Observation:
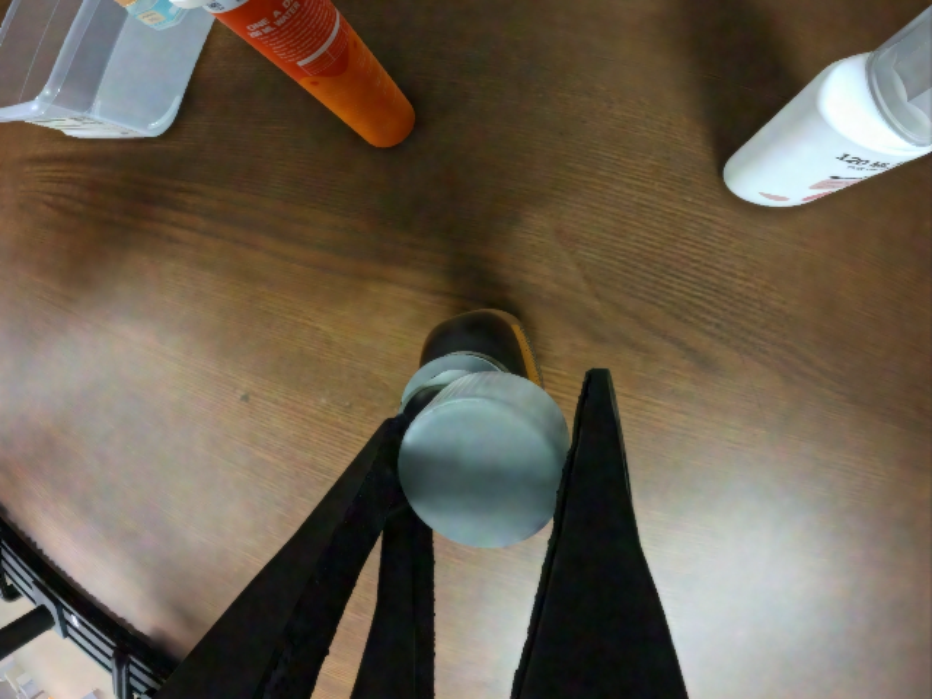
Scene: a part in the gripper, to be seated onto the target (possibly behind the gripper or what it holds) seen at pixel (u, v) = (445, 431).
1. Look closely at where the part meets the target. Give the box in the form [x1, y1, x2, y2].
[340, 240, 680, 580]
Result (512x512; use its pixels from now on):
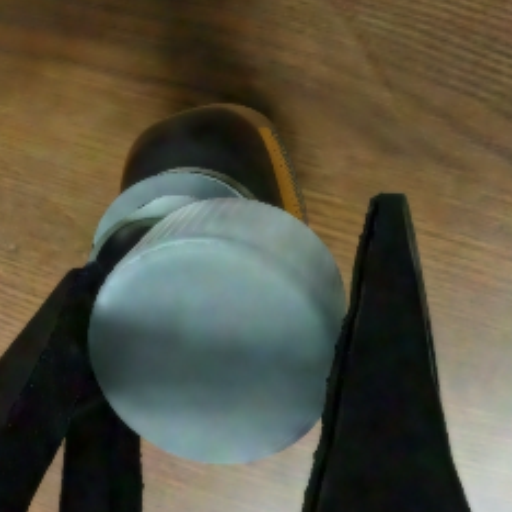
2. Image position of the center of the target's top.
(158, 288)
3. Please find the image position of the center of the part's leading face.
(233, 306)
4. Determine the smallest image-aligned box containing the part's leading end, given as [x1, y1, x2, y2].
[126, 196, 346, 404]
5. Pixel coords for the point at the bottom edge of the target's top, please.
(159, 362)
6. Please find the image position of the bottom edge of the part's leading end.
(234, 404)
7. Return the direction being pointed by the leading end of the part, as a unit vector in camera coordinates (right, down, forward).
[0.24, -0.19, 0.95]
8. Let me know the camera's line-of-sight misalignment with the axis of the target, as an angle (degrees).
19
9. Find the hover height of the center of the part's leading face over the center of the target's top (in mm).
4.3
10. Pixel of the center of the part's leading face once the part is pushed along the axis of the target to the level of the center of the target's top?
(237, 298)
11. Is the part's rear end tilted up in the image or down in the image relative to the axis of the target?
down
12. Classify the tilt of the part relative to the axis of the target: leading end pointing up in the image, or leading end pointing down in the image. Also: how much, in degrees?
7 degrees up
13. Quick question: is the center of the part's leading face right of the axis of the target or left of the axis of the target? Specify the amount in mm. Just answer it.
11.2 mm right
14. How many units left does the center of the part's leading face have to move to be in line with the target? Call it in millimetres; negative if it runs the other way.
+11.2
